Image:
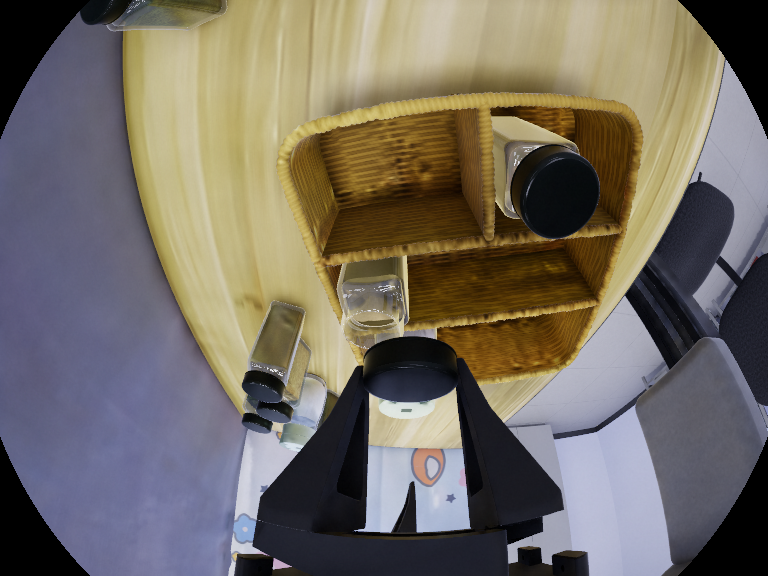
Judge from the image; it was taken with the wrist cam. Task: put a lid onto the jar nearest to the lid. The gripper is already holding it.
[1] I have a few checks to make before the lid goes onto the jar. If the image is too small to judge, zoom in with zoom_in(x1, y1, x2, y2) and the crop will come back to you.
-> zoom_in(290, 200, 560, 470)
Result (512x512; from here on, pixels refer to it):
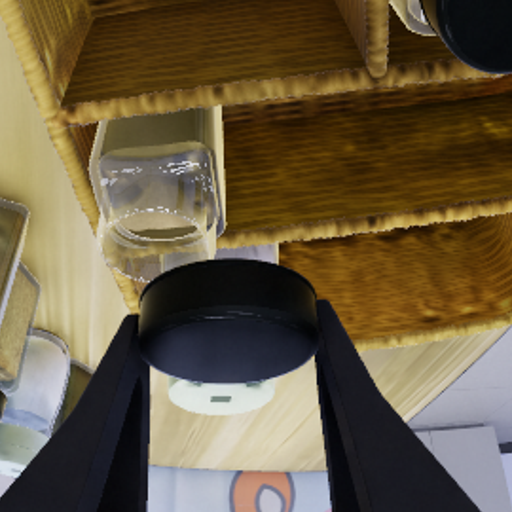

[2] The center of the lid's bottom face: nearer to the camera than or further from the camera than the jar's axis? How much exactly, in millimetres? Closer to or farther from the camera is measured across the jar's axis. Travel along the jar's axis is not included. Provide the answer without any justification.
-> nearer, 18.0 mm

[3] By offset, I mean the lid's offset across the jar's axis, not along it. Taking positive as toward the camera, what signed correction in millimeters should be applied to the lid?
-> -18.0 mm
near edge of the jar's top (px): (153, 206)
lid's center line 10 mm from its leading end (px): (228, 342)

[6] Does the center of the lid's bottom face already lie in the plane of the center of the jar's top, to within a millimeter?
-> no
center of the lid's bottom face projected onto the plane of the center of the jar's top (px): (225, 211)
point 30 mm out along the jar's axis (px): (148, 332)
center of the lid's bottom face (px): (228, 305)

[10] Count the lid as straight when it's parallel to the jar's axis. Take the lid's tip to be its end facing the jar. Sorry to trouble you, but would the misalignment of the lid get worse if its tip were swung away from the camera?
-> No

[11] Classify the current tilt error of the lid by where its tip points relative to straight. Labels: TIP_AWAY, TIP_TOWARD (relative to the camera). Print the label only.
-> TIP_TOWARD
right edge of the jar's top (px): (216, 251)
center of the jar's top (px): (155, 249)

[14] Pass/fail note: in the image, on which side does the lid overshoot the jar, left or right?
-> Right
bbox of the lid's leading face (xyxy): [139, 257, 316, 342]
